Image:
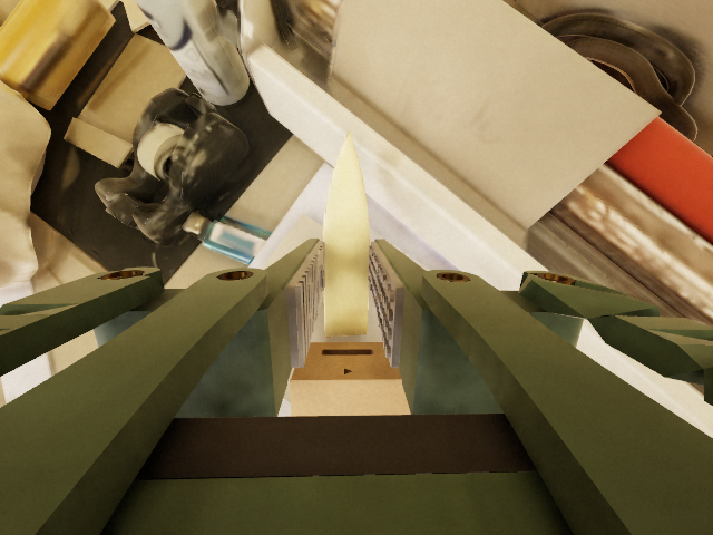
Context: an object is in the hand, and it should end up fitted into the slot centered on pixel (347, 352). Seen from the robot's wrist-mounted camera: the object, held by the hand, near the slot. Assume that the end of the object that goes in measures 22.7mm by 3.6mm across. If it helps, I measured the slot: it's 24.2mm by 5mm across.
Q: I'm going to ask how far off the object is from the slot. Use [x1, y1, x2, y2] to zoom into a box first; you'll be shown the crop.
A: [190, 150, 430, 390]
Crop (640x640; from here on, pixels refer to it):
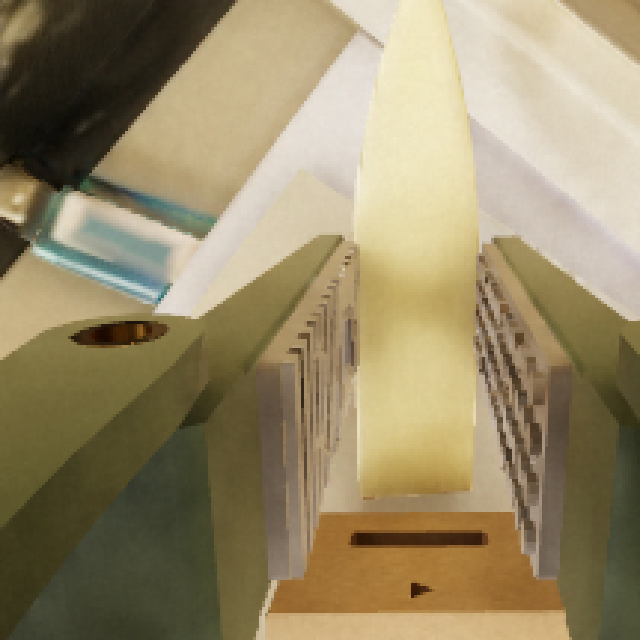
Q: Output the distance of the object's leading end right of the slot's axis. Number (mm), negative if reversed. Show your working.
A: Leading end at (416, 493), slot at (419, 538)
Gap along the axis ≈ 0.5 mm
Pushed straight in, it lands at (416, 495)
Its miss has a component of 3.4 px left
Scale that way ≈ 5.37 px/mm
Offset = 3.4 / 5.37 = 0.6 mm
So: -0.6
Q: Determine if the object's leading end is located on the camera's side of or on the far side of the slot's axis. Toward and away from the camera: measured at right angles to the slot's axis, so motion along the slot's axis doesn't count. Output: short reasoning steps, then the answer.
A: Leading end at (416, 493), slot at (419, 538)
Gap along the axis ≈ 0.5 mm
Pushed straight in, it lands at (416, 495)
Its miss has a component of 42.7 px away from the camera
Scale that way ≈ 2.61 px/mm
Offset = 42.7 / 2.61 = 16.4 mm
So: Far side
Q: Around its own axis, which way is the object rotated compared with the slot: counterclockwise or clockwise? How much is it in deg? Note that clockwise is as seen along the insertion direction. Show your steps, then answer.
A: Across its leading end, its midline runs from (359, 498) to (471, 489)
Matched to the slot, that would run from (359, 493) to (473, 493)
So it's rolled about 9° counterclockwise
So: Counterclockwise, 9°
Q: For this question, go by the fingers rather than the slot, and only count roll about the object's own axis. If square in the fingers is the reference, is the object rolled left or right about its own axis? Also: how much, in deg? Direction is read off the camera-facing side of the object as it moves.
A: Right, 9°
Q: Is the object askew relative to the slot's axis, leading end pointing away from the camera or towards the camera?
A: Away
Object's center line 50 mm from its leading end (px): (417, 241)
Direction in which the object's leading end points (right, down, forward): [-0.01, 0.98, 0.22]
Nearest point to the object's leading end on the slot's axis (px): (419, 536)
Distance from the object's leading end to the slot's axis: 16.4 mm
